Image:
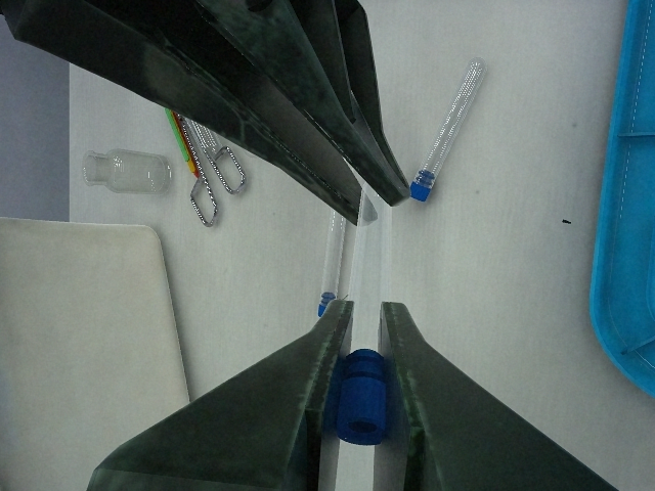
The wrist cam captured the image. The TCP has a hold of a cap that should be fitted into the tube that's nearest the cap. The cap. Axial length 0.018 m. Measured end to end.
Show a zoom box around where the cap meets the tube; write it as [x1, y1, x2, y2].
[290, 320, 460, 490]
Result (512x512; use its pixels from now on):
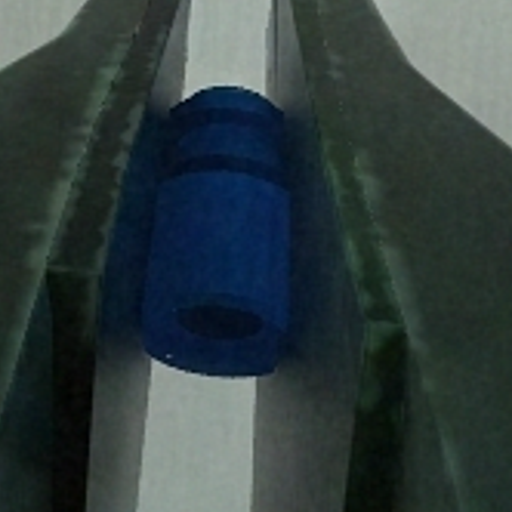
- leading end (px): (229,115)
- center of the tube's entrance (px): (234,25)
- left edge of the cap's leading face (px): (165,109)
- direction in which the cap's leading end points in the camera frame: [0.11, -0.65, 0.75]
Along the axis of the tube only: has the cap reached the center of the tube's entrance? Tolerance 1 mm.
no
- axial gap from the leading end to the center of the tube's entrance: 0.0099 m
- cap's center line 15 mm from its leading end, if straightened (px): (218,287)
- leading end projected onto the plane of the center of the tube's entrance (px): (236,21)
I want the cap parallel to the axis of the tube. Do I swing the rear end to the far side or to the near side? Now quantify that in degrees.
near side, 5°
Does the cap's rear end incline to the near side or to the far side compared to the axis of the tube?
far side
